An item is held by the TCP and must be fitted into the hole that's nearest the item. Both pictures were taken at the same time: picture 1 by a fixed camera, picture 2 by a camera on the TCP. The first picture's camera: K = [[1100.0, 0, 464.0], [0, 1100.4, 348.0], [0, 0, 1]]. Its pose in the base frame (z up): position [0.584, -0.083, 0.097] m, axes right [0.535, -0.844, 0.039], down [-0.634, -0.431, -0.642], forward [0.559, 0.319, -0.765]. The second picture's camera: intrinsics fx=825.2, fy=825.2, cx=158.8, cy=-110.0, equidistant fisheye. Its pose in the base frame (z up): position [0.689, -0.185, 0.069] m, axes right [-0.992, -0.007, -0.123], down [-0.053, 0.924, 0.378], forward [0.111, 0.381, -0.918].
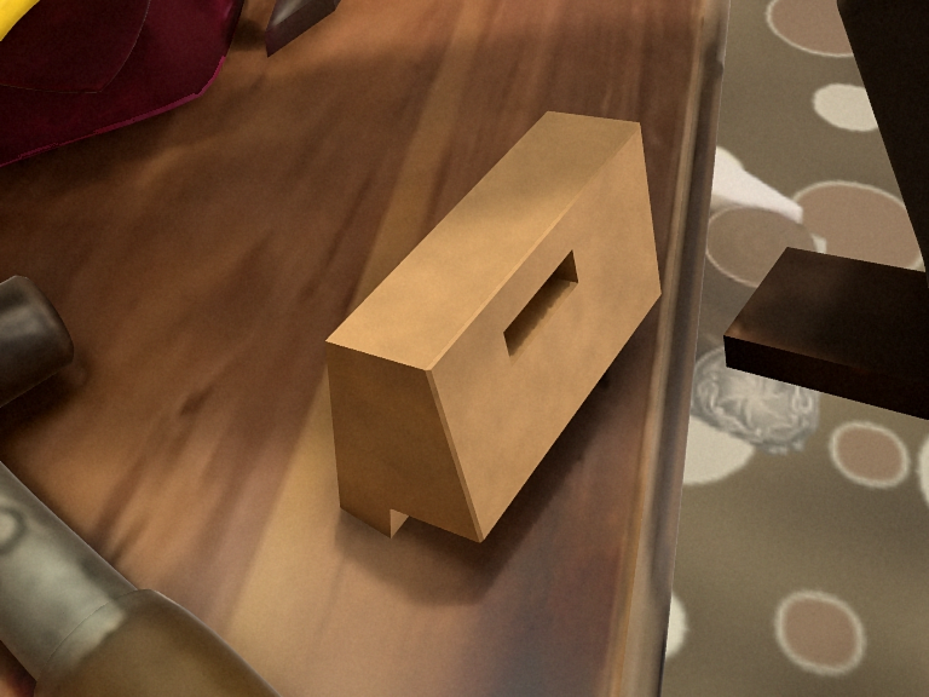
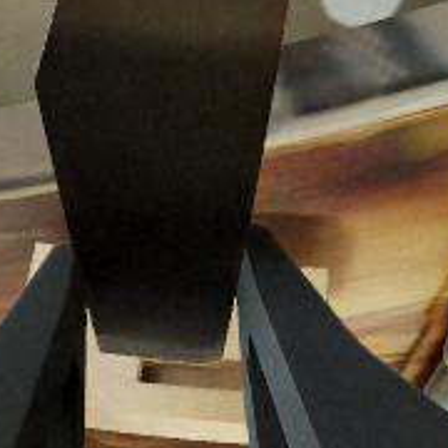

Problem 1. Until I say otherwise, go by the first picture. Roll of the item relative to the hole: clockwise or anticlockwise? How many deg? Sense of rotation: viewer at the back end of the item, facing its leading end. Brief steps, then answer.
Across its leading end, its midline runs from (754, 288) to (756, 320)
Matched to the hole, that would run from (754, 288) to (756, 321)
So it's rolled about 1° anticlockwise
Final answer: Anticlockwise, 1°
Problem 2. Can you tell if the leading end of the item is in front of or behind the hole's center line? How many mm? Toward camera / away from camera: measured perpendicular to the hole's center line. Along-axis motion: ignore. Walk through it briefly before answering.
The first picture: leading end at (755, 305), hole at (542, 306)
The second picture: leading end at (162, 344), hole at (190, 371)
Let g be the gap along the axis, d the offset away from the first picture's camera, and s the offset downward in the first picture
s ≈ -7.2 mm
In the first picture it looks 29.4 mm out along the axis: 0.88 g + 0.48 d + 0.01 s = 29.4
In the second picture it looks -4.8 mm across the axis (right is positive): -0.65 d + 0.76 s = -4.8
Solving: g = 34.1 mm, d = -1.0 mm
Final answer: In front, 1.0 mm
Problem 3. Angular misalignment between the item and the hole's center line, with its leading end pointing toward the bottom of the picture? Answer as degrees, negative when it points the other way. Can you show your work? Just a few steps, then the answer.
Leading end at (755, 305)
20 mm back along its center line: (898, 337)
If it were straight, that would be at (899, 335)
The difference has a component of 2.0 px toward the bottom of the picture
At about 7.55 px/mm, that's 2.0 / 7.55 = 0.3 mm
Its back end leans asin(0.3 / 20) = 1° that way, so its leading end points toward the top of the picture
Final answer: -1
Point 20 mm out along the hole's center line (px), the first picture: (656, 333)
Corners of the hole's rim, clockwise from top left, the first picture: (572, 249), (578, 283), (511, 366), (503, 332)
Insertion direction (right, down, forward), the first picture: [-0.82, -0.22, 0.53]
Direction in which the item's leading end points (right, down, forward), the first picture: [-0.80, -0.23, 0.55]
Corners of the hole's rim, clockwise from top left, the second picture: (140, 351), (244, 360), (241, 391), (135, 381)
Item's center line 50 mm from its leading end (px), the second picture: (160, 214)
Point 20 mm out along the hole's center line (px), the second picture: (190, 341)
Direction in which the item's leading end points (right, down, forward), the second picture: [0.01, 0.77, 0.64]
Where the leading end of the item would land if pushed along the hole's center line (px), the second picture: (166, 395)
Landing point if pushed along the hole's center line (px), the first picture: (549, 261)
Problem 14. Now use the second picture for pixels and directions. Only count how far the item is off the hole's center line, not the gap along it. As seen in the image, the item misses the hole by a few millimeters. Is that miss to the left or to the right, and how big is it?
To the left, 5.1 mm
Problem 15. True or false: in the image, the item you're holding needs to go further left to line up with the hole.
False
